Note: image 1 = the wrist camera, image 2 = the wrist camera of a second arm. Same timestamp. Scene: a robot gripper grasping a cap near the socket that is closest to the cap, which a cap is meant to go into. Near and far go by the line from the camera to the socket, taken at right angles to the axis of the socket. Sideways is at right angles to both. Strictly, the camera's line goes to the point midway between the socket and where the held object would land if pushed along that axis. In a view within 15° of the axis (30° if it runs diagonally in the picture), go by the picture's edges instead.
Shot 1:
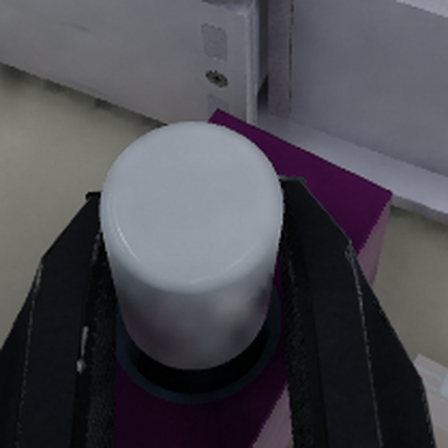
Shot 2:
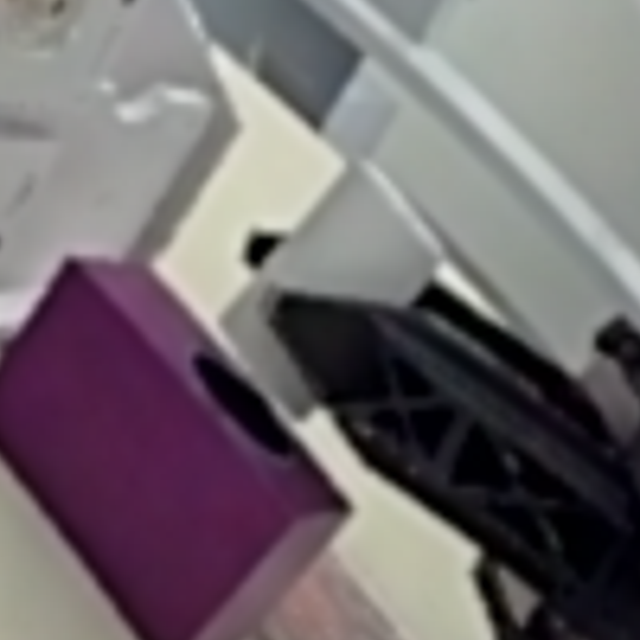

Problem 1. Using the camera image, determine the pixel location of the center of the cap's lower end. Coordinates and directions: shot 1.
[195, 294]

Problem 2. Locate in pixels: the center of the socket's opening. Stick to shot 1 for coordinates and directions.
[196, 318]

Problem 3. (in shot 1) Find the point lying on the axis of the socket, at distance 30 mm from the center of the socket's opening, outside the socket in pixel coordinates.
[182, 239]

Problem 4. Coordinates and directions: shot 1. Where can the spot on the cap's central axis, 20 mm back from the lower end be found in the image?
[193, 255]

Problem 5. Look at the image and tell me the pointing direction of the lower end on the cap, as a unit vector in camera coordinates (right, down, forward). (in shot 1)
[-0.08, 0.49, 0.87]

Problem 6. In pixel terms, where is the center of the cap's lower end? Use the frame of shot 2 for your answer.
[261, 370]

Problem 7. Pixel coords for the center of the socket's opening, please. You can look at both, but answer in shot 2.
[242, 405]

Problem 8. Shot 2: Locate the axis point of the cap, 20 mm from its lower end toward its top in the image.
[328, 293]

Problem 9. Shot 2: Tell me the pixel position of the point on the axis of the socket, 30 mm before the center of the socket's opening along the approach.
[332, 279]

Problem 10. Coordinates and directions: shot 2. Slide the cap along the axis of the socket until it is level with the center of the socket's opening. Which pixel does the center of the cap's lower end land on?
[238, 401]

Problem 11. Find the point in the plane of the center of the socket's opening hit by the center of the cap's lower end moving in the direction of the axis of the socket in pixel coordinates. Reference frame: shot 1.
[198, 312]

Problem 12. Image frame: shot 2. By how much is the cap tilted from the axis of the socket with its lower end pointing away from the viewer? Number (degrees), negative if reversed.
-5

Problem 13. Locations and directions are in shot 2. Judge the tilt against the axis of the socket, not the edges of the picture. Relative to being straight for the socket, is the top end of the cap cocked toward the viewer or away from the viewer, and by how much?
Away from the viewer, 5°

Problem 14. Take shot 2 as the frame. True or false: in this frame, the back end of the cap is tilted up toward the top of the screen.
False

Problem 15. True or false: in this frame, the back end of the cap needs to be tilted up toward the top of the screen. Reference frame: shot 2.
True

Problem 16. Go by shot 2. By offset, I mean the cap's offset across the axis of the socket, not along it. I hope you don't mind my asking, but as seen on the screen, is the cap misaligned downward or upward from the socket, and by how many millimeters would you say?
Upward, 1.0 mm

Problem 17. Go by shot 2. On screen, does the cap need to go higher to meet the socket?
No

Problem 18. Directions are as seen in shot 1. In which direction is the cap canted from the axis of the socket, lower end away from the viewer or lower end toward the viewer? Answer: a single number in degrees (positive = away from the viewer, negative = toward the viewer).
7

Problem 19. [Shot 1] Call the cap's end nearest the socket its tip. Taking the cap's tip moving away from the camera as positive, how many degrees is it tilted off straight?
7°
